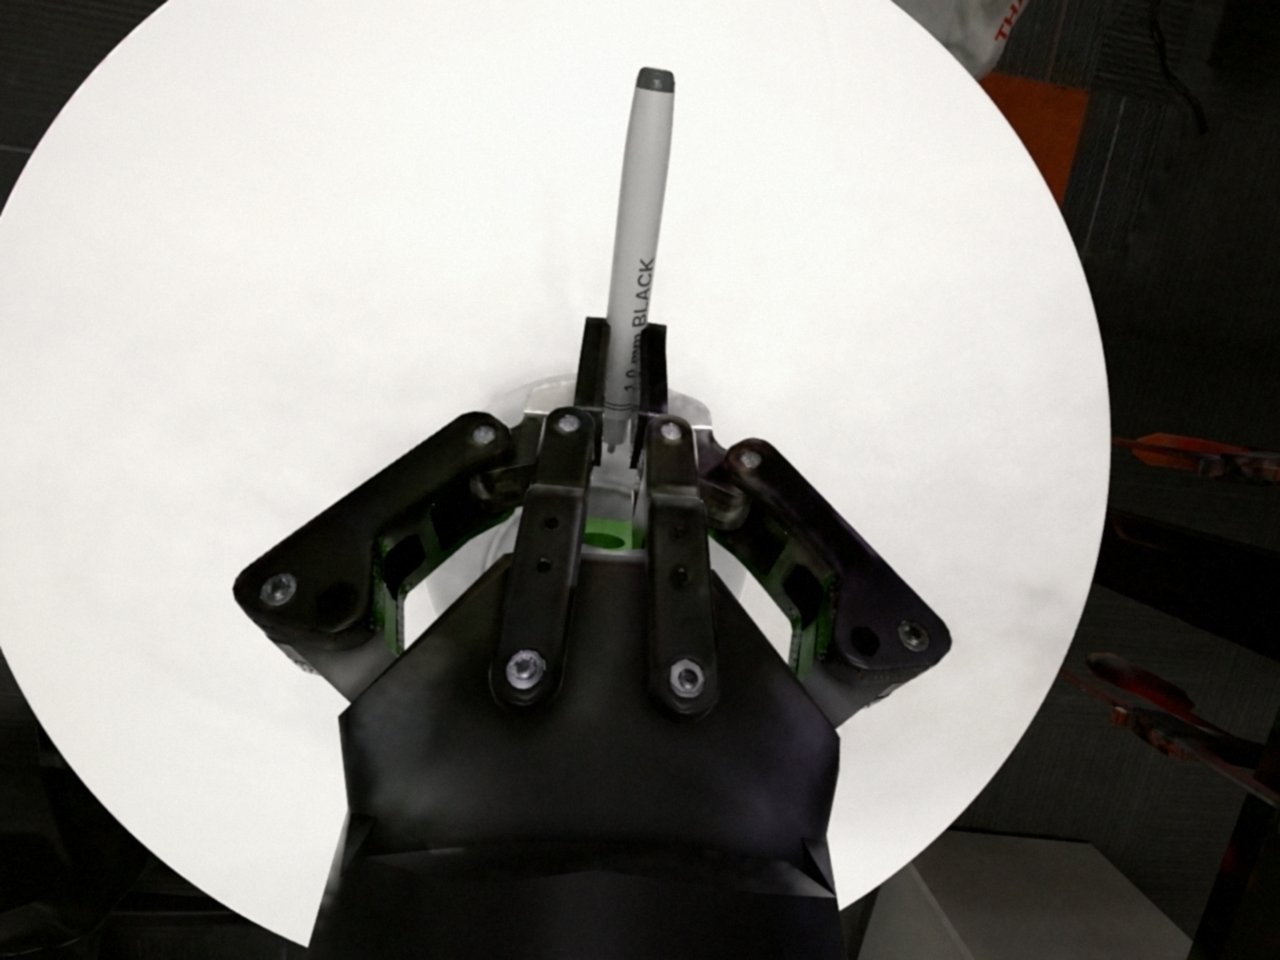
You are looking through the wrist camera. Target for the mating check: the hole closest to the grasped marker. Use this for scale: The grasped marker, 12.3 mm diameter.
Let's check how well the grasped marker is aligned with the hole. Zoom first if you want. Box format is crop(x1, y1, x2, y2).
crop(510, 290, 790, 570)
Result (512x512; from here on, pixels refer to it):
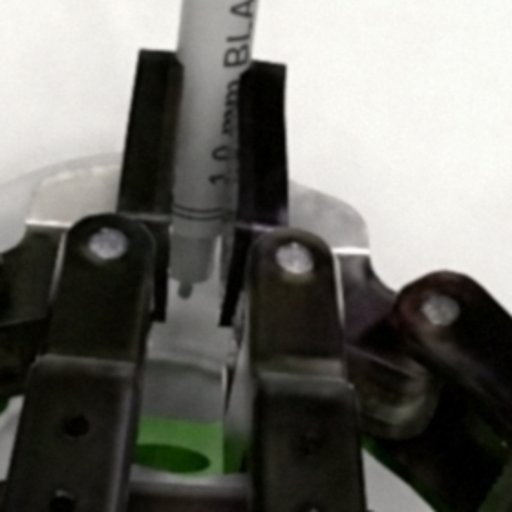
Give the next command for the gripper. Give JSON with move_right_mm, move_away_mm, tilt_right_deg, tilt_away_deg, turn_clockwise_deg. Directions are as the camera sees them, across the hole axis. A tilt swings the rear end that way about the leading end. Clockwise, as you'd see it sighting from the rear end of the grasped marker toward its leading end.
{"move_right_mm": 0.0, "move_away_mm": -0.1, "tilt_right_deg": 0, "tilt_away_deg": 27, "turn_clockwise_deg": 0}
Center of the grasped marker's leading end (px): [184, 298]
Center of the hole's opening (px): [164, 457]
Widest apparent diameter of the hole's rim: 93 px
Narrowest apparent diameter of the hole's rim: 28 px
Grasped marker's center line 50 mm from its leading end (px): [217, 27]
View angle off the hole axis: 72°
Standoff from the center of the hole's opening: 30 mm
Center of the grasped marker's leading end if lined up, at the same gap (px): [184, 298]
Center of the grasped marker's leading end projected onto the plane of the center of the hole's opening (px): [164, 457]
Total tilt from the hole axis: 27°
